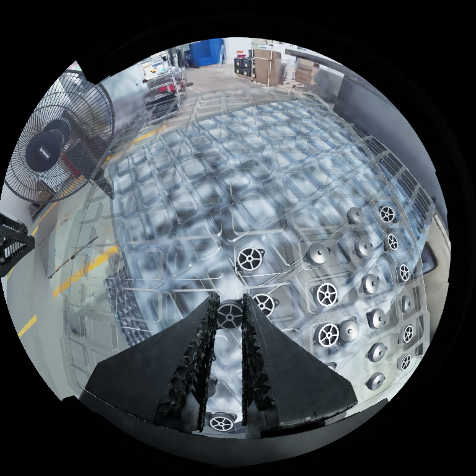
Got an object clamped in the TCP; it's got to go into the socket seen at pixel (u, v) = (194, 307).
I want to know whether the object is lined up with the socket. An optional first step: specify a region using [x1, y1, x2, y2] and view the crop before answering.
[90, 170, 340, 420]
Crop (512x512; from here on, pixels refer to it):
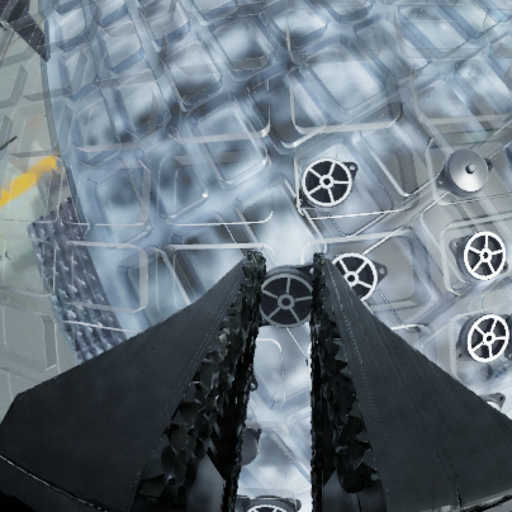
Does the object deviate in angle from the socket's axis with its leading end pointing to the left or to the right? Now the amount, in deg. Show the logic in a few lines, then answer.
Leading end at (287, 293)
10 mm back along its center line: (285, 306)
If it were straight, that would be at (284, 296)
The difference has a component of 0.9 px to the right
At about 3.59 px/mm, that's 0.9 / 3.59 = 0.3 mm
Its rear end leans asin(0.3 / 10) = 2° that way, so its leading end points to the left
=> Left, 2°
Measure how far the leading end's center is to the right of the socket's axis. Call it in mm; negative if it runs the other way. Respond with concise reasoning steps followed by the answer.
Leading end at (287, 293), socket at (214, 281)
Gap along the axis ≈ 5.1 mm
Pushed straight in, it lands at (288, 292)
Its miss has a component of 74.8 px to the right
Scale that way ≈ 3.02 px/mm
Offset = 74.8 / 3.02 = 24.8 mm
=> 24.8
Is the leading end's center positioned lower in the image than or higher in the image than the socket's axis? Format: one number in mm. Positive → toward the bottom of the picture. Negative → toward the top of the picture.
2.5
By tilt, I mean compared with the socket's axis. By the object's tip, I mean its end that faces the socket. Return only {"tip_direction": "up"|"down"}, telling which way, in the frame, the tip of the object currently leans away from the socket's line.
{"tip_direction": "up"}
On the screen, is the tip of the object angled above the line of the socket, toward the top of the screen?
Yes
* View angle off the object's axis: 22°
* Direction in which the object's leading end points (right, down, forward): [0.01, 0.08, 1.00]
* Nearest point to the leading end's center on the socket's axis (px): (209, 282)
